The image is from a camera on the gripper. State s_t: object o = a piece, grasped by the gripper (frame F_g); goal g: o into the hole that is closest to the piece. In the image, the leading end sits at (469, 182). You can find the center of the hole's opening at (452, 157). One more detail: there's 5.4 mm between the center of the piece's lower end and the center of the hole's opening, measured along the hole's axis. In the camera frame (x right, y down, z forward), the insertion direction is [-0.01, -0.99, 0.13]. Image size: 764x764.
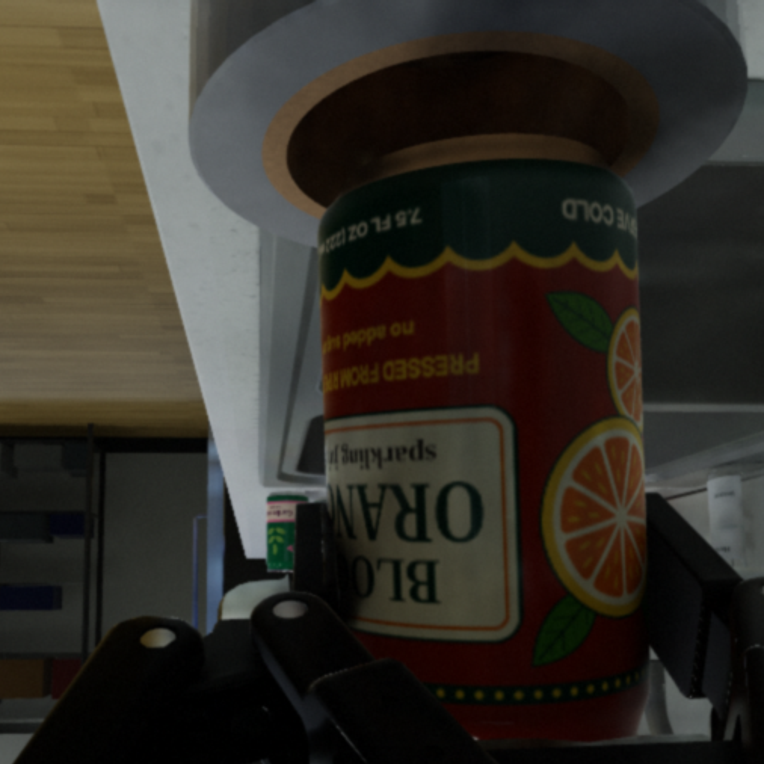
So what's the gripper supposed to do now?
Swing the piece's tail end 8° closer to the camera, pivoting on its leading end. Shift the piece 2.9 mm left. Then slide it straight in.
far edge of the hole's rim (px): (456, 227)
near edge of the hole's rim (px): (447, 53)
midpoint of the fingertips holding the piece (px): (470, 533)
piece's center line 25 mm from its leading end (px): (473, 316)
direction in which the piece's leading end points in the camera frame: [-0.04, -1.00, -0.01]
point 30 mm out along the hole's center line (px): (457, 310)
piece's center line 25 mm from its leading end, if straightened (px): (474, 311)
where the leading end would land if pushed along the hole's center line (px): (468, 155)
